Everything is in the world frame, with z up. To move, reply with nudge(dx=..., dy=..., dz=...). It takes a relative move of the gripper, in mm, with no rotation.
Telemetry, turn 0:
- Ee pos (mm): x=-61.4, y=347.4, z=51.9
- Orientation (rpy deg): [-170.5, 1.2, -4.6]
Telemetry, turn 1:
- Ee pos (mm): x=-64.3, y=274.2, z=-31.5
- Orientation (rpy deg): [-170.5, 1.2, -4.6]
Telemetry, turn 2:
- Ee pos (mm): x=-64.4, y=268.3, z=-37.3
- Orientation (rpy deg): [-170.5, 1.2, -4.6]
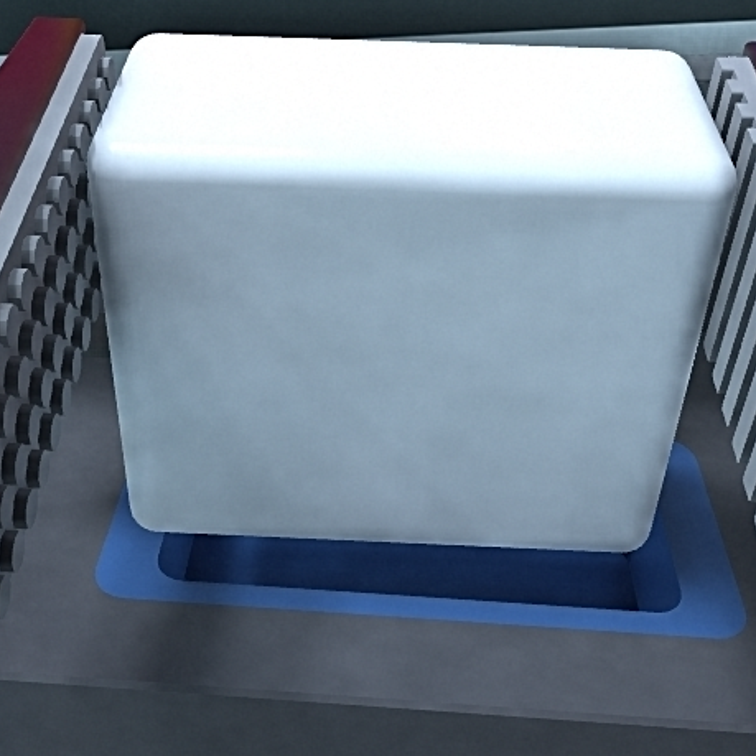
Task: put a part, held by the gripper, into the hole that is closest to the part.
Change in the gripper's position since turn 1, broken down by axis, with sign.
x=-0.1, y=-5.9, z=-5.8

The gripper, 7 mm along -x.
nudge(dx=-7.0, dy=0.0, dz=0.0)
